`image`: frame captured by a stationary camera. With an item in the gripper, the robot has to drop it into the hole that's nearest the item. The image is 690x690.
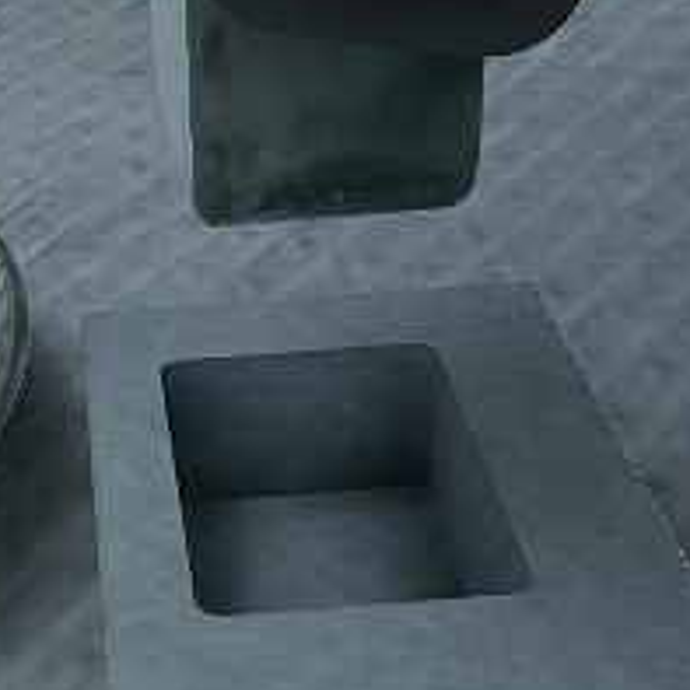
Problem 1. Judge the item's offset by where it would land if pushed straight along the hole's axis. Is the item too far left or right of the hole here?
left

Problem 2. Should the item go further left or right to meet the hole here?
right

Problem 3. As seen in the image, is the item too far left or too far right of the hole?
Too far left
